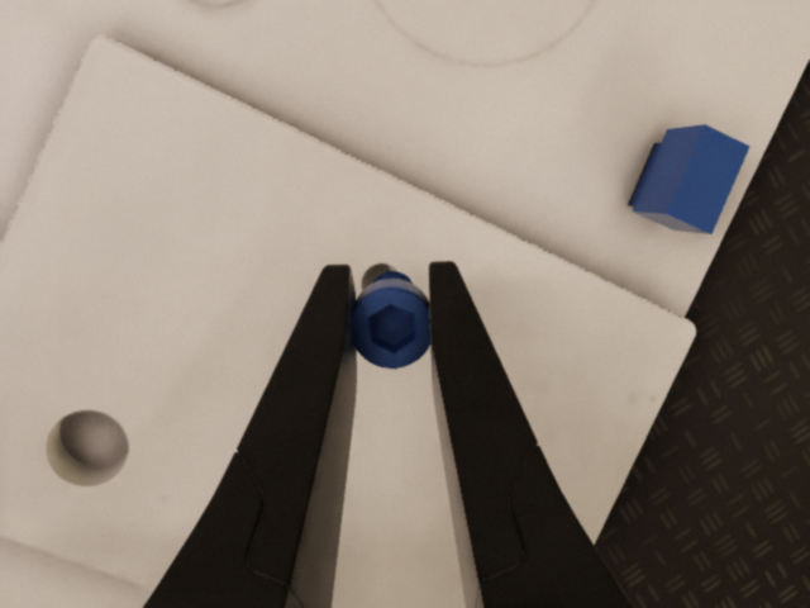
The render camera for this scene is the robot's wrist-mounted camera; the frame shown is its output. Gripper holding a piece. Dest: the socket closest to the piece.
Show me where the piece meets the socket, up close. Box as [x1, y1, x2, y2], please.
[280, 170, 470, 360]
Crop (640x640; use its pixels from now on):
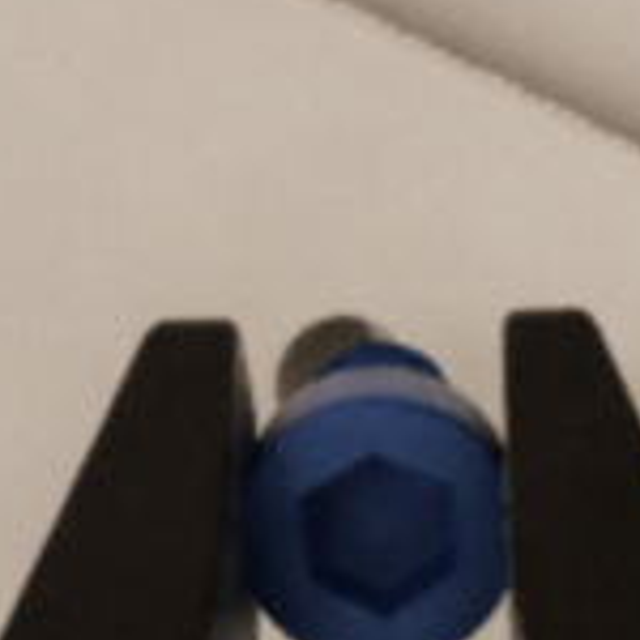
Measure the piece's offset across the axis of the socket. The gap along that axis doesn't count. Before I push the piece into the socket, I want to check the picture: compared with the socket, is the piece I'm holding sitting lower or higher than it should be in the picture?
higher
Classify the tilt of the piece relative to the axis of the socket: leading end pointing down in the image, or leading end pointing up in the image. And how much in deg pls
4° up
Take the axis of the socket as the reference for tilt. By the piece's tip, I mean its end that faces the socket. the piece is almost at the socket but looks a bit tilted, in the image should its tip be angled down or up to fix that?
its tip should be angled down.
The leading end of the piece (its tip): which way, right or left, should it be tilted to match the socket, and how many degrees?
Left, 9°
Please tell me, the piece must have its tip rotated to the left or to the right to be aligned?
To the left.
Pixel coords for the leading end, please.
(380, 414)
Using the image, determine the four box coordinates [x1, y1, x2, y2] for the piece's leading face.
[304, 339, 456, 488]
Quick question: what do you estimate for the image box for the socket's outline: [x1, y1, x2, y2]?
[276, 316, 411, 451]
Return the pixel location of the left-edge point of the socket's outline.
(276, 385)
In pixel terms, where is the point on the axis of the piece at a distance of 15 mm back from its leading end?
(379, 474)
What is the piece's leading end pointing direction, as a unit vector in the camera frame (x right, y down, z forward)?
[-0.01, -0.21, 0.98]
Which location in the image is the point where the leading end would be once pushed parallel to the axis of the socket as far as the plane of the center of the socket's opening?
(294, 349)
